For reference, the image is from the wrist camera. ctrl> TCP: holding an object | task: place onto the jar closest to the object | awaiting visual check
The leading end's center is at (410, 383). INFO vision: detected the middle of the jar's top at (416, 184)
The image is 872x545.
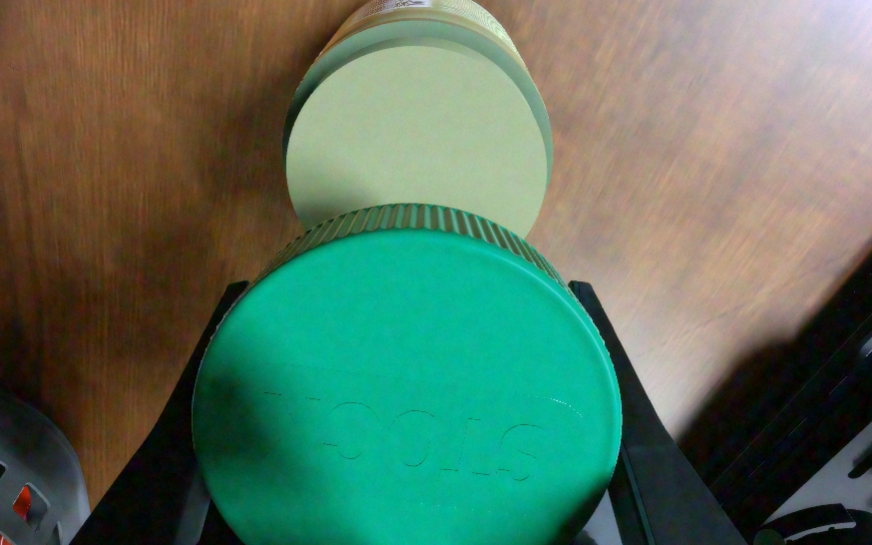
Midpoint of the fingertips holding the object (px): (412, 300)
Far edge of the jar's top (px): (410, 291)
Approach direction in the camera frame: [0.01, -0.56, 0.83]
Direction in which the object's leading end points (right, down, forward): [-0.01, -0.30, 0.95]
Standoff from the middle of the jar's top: 44 mm
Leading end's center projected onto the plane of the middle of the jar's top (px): (416, 260)
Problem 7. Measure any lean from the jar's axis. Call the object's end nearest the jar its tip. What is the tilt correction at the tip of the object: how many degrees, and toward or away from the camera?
16.7° toward the camera
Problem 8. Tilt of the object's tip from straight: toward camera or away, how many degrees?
Away, 16.7°
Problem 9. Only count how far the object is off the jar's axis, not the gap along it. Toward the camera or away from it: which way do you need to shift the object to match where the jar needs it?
Toward
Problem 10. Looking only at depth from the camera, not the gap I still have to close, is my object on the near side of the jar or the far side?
It's on the far side.
